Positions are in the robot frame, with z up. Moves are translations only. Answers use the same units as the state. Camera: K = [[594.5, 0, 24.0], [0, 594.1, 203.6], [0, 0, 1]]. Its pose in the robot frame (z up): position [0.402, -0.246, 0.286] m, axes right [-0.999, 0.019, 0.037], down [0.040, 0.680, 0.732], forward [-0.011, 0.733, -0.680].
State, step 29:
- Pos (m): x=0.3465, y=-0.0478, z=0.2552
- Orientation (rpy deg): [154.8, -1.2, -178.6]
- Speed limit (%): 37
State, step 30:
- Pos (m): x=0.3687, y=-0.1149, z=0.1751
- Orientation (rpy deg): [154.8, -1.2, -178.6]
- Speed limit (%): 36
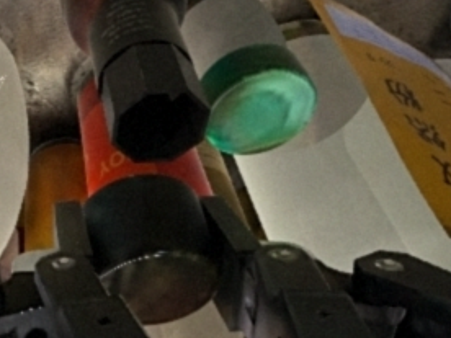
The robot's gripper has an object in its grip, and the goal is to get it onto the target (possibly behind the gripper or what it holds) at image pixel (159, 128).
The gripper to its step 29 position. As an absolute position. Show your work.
Now at x=0.3687, y=-0.1149, z=0.1751
Move by x=-0.0222, y=0.0671, z=0.0801
x: 0.3687 - 0.0222 = 0.3465
y: -0.1149 + 0.0671 = -0.0478
z: 0.1751 + 0.0801 = 0.2552
So: x=0.3465, y=-0.0478, z=0.2552
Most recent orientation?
[154.8, -1.2, -178.6]
